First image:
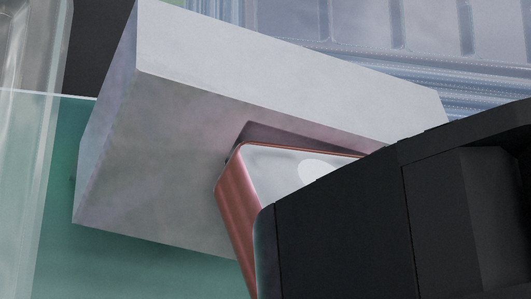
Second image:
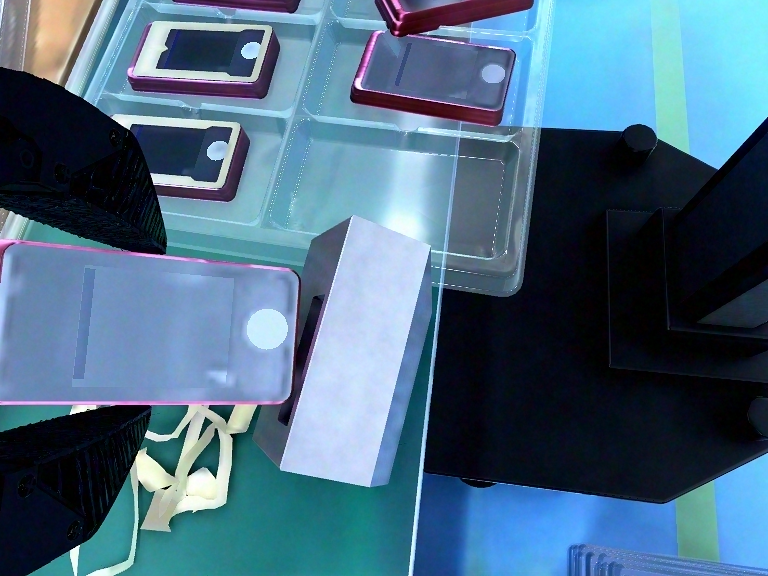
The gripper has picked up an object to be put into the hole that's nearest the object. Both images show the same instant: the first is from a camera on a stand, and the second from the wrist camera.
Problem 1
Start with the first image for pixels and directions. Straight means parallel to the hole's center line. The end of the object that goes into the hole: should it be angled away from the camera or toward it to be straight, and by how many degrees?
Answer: Away from the camera, 7°
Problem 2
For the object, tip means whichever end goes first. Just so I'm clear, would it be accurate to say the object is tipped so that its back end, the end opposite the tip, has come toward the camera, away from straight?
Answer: No
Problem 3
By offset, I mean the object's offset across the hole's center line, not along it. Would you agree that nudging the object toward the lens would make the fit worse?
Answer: Yes
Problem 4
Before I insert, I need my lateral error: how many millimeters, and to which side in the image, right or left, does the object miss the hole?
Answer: 5 mm, left
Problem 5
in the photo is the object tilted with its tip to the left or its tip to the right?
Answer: left
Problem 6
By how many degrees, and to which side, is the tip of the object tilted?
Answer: 11° to the left
